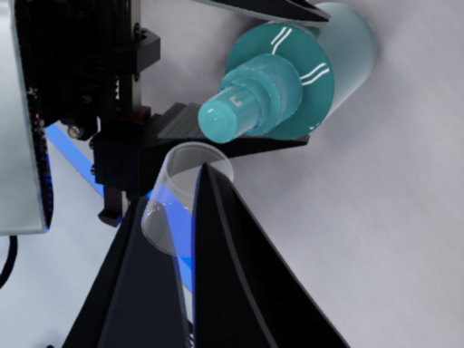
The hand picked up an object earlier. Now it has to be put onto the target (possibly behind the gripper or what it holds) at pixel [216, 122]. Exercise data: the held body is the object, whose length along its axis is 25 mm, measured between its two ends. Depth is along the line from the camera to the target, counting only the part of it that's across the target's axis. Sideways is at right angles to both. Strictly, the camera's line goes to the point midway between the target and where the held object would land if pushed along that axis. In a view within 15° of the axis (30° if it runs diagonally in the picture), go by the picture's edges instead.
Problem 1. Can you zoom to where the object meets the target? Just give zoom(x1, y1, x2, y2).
zoom(110, 30, 320, 240)
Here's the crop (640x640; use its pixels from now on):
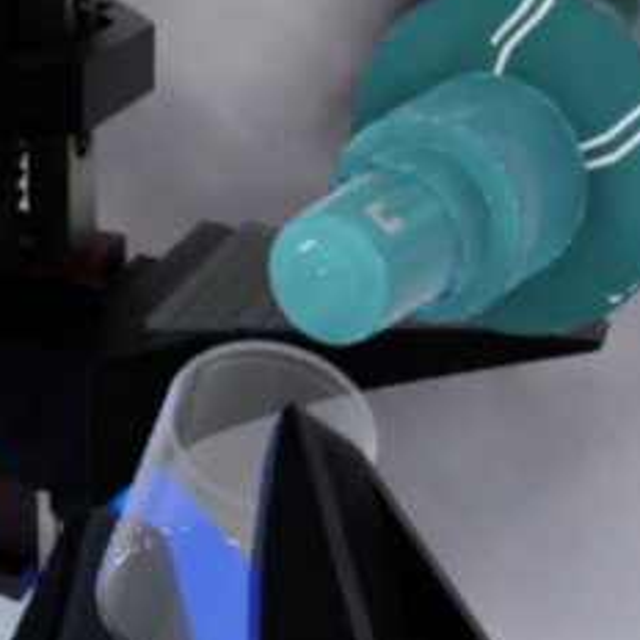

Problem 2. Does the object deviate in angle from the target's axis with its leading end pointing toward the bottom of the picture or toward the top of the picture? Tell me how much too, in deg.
21° up

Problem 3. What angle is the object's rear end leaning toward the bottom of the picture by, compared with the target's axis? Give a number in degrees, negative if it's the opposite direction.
21

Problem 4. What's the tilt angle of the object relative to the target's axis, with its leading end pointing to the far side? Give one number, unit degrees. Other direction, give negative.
7

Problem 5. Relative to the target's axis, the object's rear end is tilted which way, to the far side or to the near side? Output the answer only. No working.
Near side
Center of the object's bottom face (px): (270,429)
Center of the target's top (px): (326,281)
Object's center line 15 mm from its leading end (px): (235,534)
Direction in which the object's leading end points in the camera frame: [0.16, -0.62, 0.77]
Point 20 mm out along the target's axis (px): (220,351)
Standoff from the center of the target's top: 18.6 mm
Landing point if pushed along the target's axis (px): (363,358)
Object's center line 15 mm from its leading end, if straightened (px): (181,498)
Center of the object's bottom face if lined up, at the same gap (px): (229,345)
